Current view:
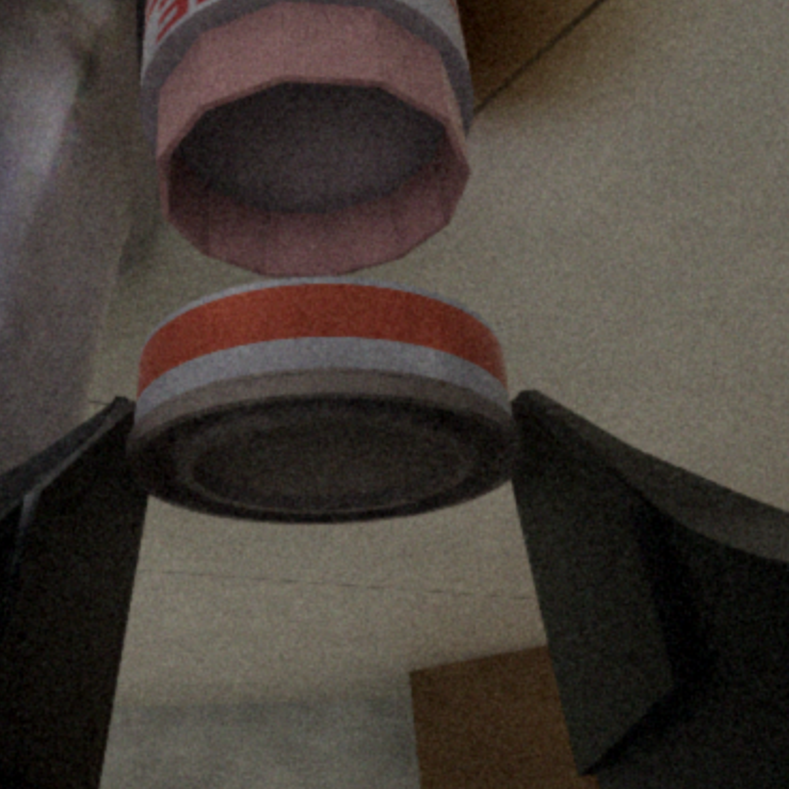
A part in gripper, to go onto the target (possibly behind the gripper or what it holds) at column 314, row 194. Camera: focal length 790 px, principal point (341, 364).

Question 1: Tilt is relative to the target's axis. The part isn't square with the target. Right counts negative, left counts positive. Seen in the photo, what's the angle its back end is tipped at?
1.9°

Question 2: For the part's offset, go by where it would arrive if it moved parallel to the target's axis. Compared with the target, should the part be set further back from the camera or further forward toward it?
Further forward
